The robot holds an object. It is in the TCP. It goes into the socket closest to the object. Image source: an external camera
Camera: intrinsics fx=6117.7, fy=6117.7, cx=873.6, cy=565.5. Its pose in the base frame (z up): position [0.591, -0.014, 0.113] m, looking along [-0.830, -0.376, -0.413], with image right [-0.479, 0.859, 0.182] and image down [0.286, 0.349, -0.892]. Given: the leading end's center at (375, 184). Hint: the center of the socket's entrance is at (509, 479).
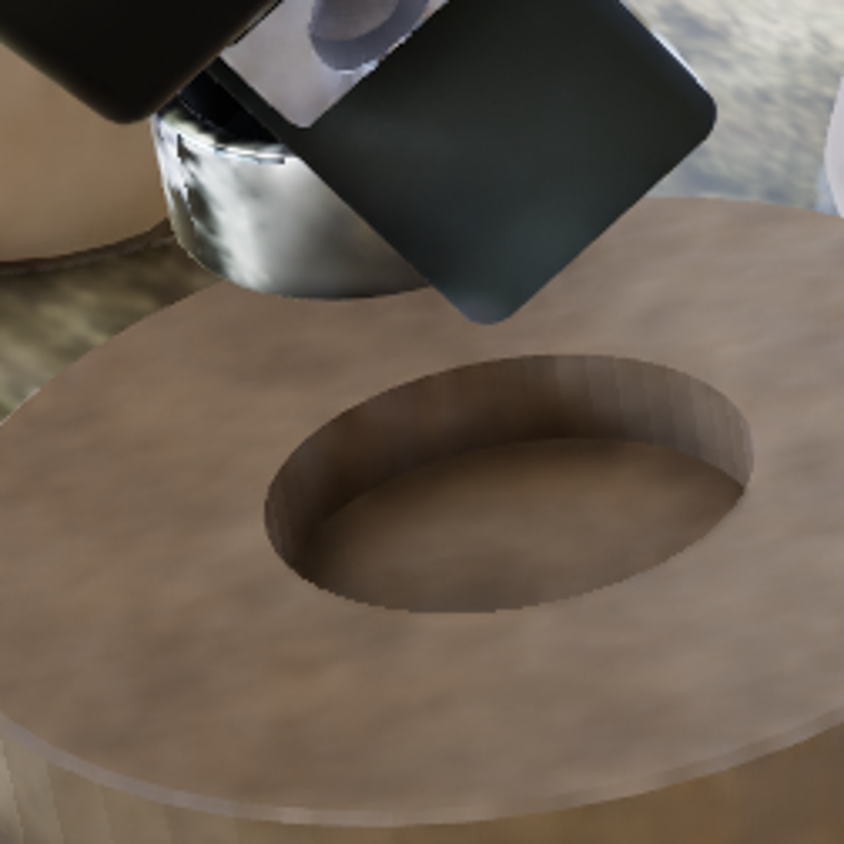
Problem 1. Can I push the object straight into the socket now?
Not yet. Swing the object's rear end 6° to the far side, pivoting on its leading end. Shift the object 5.4 mm right and 15.4 mm to the near side. Then push it straight in.
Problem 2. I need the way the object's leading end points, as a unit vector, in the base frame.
[-0.32, 0.14, -0.94]
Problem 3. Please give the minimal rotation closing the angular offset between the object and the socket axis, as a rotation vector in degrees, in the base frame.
[3, -4, -2]
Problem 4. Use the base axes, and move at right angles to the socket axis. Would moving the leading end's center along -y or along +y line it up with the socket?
+y
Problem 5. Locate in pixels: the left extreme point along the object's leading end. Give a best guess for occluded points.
(169, 219)
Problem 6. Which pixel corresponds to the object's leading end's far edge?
(357, 76)
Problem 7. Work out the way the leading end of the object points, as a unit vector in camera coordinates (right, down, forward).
[0.10, 0.79, 0.60]
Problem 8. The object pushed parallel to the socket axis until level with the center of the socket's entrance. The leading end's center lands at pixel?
(411, 383)
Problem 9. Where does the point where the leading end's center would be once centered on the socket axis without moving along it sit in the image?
(474, 275)
